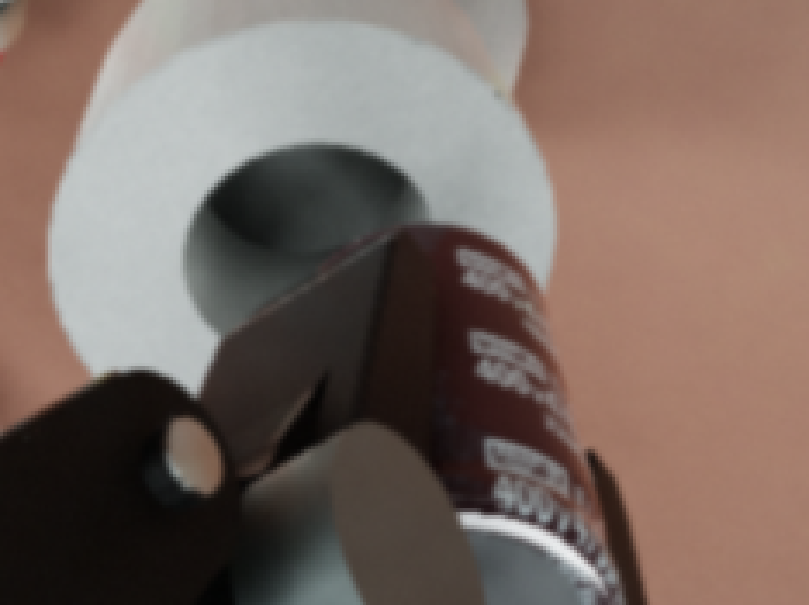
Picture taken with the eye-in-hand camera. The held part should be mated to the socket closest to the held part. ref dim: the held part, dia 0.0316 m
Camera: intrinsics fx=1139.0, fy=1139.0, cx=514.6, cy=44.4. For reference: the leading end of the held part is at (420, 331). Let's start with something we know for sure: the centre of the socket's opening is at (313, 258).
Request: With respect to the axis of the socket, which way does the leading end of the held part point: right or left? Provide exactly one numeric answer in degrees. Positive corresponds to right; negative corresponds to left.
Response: 5
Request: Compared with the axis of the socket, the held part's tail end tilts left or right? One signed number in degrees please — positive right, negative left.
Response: -5
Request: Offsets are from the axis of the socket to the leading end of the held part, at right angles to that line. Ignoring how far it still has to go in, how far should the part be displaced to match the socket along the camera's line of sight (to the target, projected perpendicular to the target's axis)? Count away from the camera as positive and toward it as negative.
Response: -3.0 mm
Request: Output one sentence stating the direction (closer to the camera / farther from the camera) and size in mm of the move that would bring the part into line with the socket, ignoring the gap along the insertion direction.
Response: Move it 3.0 mm closer to the camera.
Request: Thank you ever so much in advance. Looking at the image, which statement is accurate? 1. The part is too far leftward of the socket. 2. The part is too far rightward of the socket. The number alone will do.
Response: 2
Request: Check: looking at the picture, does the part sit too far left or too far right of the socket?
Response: Too far right
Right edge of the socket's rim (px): (437, 235)
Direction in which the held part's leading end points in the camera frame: [-0.12, -0.35, 0.93]
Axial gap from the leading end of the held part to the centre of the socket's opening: 16.9 mm
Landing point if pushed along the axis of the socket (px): (405, 261)
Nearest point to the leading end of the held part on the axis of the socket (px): (319, 329)
